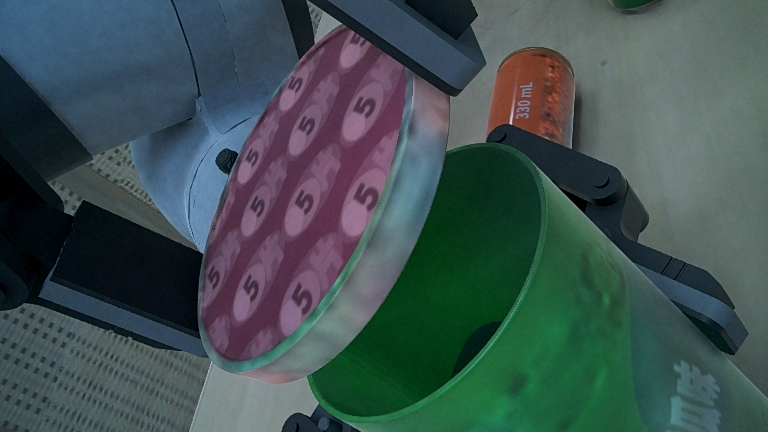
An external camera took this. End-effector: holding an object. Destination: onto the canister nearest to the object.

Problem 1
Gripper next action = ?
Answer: Swing the object's rear end 12° toward the top of the picture, pivoting on its leading end. Shift the object 0.8 mm nearer to the camera. Then push it straight on.
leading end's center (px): [323, 200]
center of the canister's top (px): [410, 269]
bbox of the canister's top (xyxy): [301, 140, 546, 421]
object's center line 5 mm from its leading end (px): [301, 190]
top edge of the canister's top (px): [507, 142]
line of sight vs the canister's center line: 56°
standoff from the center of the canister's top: 24.9 mm
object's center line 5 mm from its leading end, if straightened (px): [304, 185]
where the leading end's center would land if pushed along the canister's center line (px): [409, 266]
